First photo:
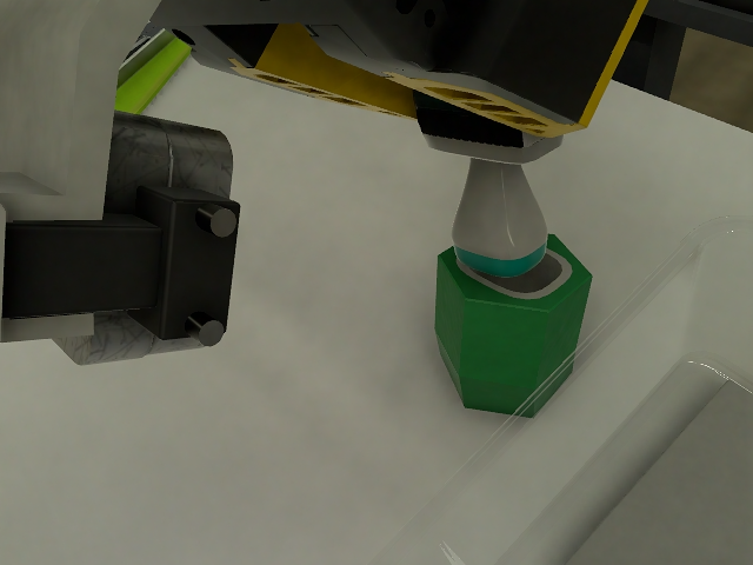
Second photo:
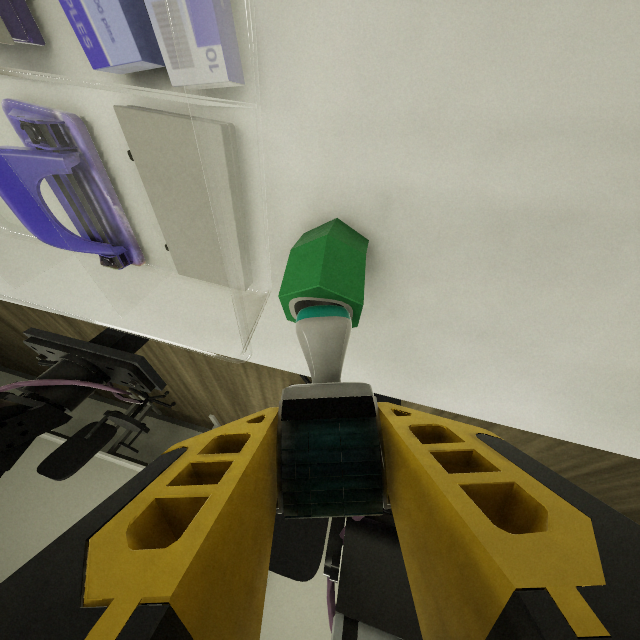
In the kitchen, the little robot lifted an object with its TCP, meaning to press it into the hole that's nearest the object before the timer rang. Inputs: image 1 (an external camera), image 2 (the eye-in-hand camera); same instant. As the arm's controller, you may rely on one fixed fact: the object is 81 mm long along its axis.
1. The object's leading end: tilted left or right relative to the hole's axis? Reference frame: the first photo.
right
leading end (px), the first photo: (500, 263)
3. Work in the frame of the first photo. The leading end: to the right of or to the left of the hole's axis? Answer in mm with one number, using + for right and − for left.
-4.0
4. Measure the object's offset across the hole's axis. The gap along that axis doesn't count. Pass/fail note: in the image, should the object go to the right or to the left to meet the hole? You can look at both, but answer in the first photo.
To the right
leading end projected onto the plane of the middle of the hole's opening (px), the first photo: (499, 268)
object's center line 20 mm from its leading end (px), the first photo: (496, 205)
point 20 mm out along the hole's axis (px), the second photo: (315, 348)
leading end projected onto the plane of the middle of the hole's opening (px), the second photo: (323, 308)
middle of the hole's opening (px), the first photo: (513, 264)
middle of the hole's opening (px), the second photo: (320, 313)
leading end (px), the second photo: (322, 312)
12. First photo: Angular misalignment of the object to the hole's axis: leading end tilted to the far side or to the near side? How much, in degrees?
near side, 5°
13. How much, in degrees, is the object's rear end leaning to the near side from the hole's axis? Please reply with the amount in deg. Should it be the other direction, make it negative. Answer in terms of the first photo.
-5
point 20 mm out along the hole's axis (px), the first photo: (520, 209)
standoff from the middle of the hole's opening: 2.2 mm
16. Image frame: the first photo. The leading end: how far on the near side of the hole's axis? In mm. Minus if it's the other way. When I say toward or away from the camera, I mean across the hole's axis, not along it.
3.6
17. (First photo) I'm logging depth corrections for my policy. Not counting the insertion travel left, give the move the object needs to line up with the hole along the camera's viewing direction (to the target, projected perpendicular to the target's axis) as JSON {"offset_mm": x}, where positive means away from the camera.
{"offset_mm": 3.6}
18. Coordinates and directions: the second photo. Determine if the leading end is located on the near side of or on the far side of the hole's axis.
near side
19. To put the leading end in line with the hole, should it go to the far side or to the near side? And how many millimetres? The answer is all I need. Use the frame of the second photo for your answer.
far side, 5.3 mm
